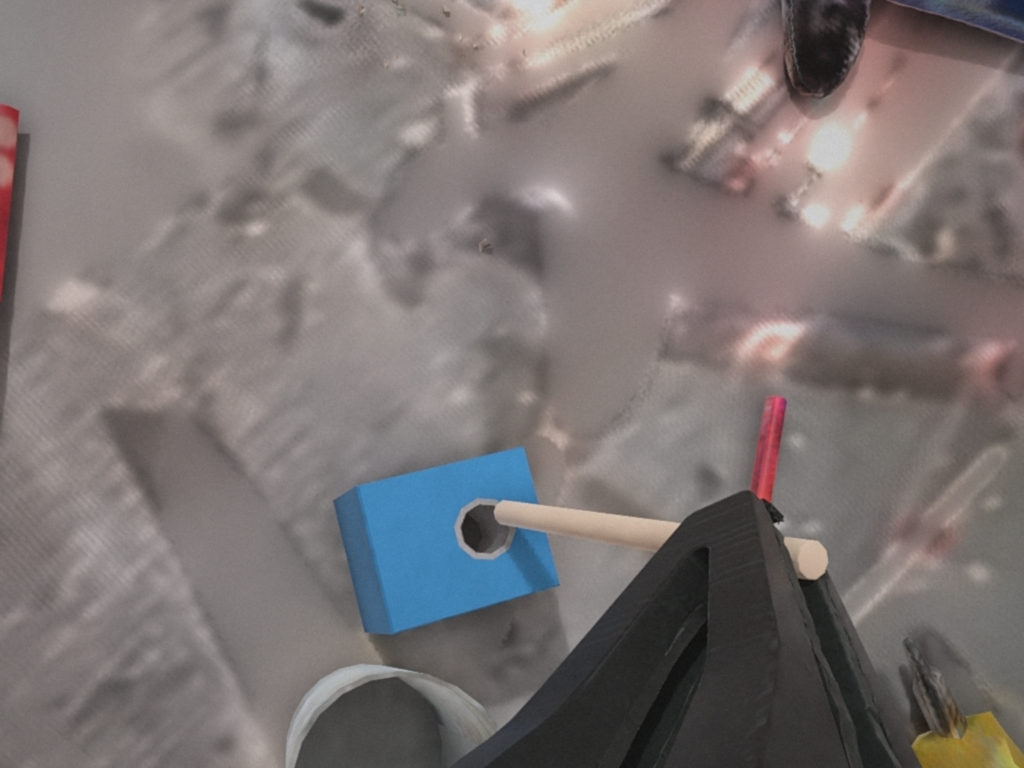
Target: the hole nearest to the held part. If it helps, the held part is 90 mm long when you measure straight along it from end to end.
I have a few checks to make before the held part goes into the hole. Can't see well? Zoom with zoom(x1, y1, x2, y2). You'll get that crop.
zoom(410, 430, 570, 590)
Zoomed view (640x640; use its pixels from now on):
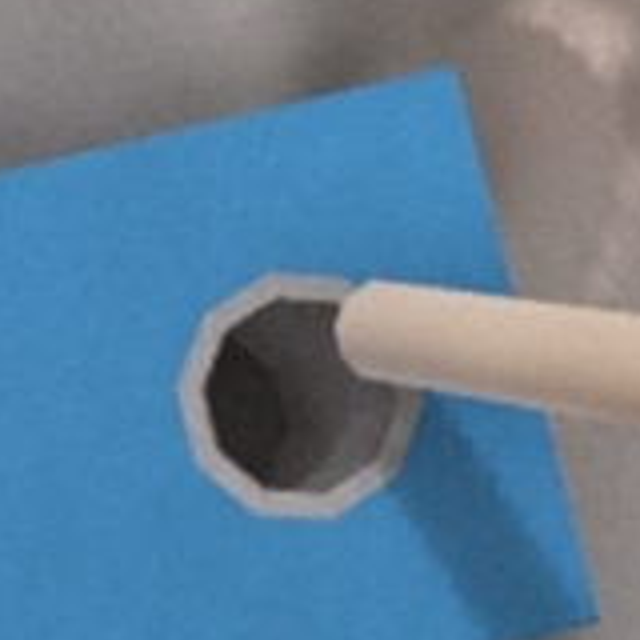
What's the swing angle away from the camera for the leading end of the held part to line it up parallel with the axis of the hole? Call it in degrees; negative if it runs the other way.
4
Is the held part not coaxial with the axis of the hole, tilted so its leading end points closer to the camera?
Yes
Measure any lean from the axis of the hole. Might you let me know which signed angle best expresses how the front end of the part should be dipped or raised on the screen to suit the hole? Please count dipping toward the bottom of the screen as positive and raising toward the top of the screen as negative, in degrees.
+10°
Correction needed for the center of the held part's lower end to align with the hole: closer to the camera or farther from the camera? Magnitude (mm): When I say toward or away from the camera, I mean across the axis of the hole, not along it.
3 mm closer
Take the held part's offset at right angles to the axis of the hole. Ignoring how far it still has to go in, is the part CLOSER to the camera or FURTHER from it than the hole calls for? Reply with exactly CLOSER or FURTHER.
FURTHER
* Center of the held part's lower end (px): (376, 329)
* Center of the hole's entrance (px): (301, 395)
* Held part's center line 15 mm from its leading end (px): (511, 350)
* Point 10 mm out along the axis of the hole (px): (362, 379)
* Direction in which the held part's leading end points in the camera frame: [-0.42, 0.05, 0.91]
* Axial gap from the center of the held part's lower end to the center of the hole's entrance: 5 mm
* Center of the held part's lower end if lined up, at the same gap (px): (333, 387)
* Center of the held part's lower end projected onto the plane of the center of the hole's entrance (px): (343, 339)
